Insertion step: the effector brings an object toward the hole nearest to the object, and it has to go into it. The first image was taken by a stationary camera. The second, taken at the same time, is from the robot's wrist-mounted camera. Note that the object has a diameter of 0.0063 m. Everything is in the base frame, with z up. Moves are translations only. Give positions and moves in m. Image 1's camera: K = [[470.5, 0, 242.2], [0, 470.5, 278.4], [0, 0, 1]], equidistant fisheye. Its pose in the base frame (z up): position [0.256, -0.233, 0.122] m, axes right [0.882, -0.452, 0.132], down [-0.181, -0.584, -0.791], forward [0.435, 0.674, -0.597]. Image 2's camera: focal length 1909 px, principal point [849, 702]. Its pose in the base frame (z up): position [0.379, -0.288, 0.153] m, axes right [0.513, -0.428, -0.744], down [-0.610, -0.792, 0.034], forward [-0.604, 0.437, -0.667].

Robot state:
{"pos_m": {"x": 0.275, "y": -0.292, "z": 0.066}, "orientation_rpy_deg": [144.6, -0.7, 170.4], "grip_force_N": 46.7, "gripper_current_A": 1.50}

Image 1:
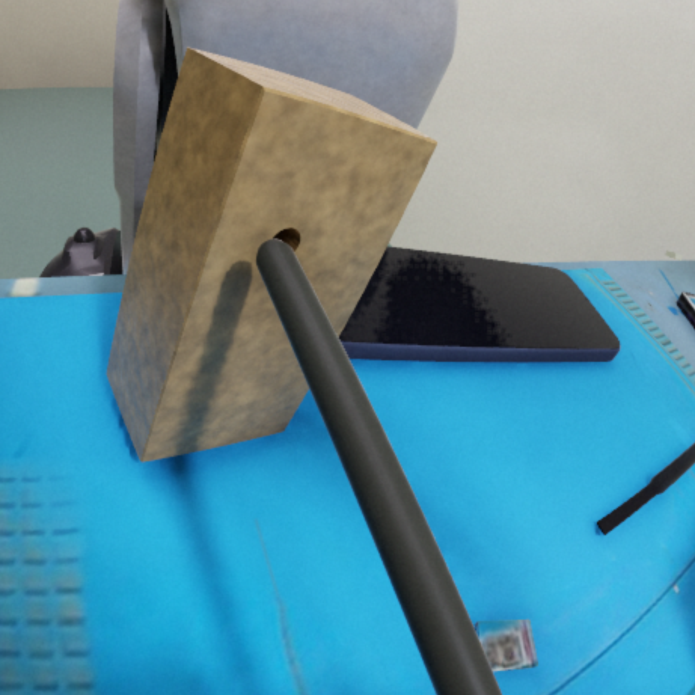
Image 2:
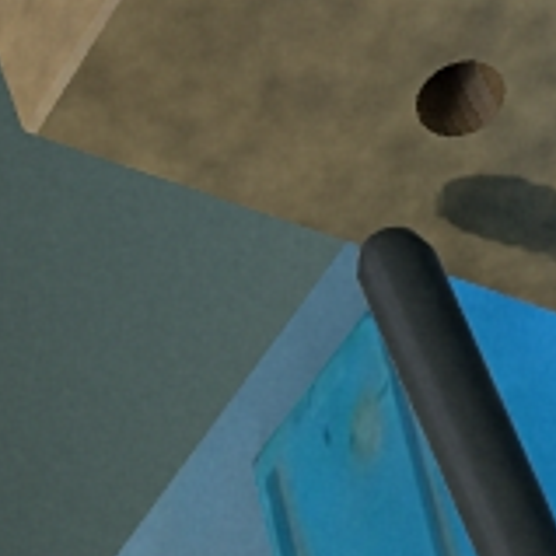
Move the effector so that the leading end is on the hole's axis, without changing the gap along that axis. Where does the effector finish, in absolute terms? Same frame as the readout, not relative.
{"x": 0.284, "y": -0.292, "z": 0.060}

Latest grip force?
46.7 N
